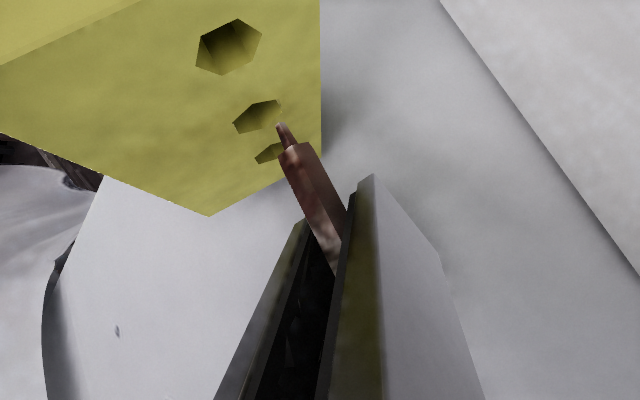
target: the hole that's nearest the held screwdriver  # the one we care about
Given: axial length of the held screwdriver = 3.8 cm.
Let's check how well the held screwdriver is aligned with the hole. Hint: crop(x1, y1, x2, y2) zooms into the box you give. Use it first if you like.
crop(200, 70, 390, 260)
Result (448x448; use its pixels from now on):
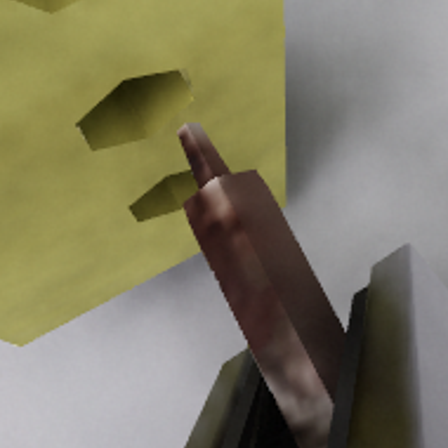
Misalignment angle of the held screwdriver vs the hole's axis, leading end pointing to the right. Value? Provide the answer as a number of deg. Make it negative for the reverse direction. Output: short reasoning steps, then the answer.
Leading end at (188, 129)
20 mm back along its center line: (288, 327)
If it were straight, that would be at (299, 326)
The difference has a component of 10.0 px to the left
At about 12.11 px/mm, that's 10.0 / 12.11 = 0.8 mm
Its rear end leans asin(0.8 / 20) = 2° that way, so its leading end points to the right
Answer: 2
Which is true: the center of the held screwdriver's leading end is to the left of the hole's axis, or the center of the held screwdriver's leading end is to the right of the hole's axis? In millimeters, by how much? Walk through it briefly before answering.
Leading end at (188, 129), hole at (137, 111)
Gap along the axis ≈ 1.9 mm
Pushed straight in, it lands at (178, 112)
Its miss has a component of 34.8 px to the right
Scale that way ≈ 11.64 px/mm
Offset = 34.8 / 11.64 = 3.0 mm
Answer: Right, 3.0 mm
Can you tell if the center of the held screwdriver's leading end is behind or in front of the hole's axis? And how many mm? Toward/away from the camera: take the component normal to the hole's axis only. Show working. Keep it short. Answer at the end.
Leading end at (188, 129), hole at (137, 111)
Gap along the axis ≈ 1.9 mm
Pushed straight in, it lands at (178, 112)
Its miss has a component of 20.6 px away from the viewer
Scale that way ≈ 5.34 px/mm
Offset = 20.6 / 5.34 = 3.9 mm
Answer: Behind, 3.9 mm
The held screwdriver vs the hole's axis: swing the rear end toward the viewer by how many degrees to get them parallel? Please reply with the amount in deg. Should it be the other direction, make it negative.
-5
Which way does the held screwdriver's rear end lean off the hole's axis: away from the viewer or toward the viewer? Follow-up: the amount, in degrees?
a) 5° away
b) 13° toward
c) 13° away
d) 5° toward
d
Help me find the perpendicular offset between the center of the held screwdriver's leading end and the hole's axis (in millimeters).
4.9 mm
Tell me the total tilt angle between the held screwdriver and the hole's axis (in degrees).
5°
